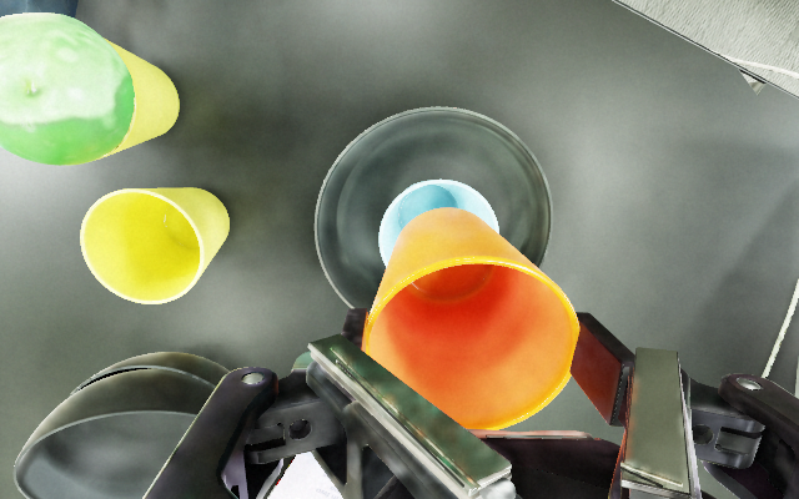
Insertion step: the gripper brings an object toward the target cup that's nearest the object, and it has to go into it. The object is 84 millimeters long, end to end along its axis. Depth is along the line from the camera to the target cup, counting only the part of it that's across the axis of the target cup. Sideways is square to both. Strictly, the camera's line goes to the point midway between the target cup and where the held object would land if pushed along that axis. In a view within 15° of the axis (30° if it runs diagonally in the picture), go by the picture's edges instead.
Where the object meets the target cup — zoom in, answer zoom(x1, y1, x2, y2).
zoom(320, 70, 630, 380)
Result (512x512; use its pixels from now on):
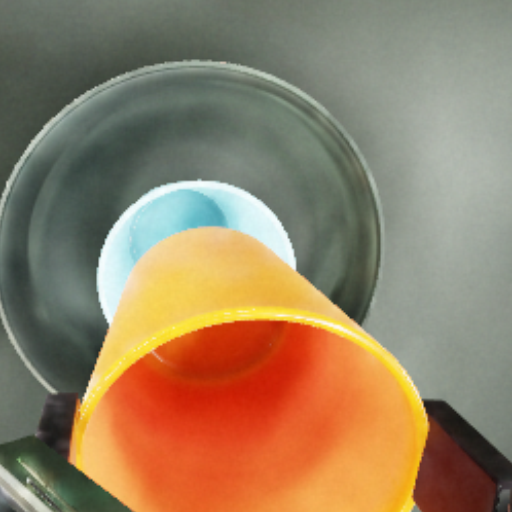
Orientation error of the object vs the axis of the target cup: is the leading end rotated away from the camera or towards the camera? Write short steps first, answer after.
If it were straight, the object would be seen about 19° from end-on
It's seen about 26° from end-on
Its tail end leans 26 - 19 = 7° away from the camera, so its leading end points towards the camera
So: Towards
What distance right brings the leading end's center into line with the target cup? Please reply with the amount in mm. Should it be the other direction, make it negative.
0.2
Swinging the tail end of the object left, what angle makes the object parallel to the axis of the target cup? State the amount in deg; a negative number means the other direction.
-4
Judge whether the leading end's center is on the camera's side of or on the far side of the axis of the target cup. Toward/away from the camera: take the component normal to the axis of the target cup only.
Camera's side
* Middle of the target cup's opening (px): [197, 281]
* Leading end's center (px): [206, 305]
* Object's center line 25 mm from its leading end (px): [216, 342]
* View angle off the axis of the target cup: 17°
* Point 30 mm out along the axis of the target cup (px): [206, 303]
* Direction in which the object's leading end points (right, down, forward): [-0.01, -0.42, 0.91]
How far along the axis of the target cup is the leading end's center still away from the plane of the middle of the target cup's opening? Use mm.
Hard to tell from this far: roughly 43 to 73 mm. A closer look would settle it.
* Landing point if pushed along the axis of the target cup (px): [190, 267]
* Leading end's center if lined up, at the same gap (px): [214, 322]
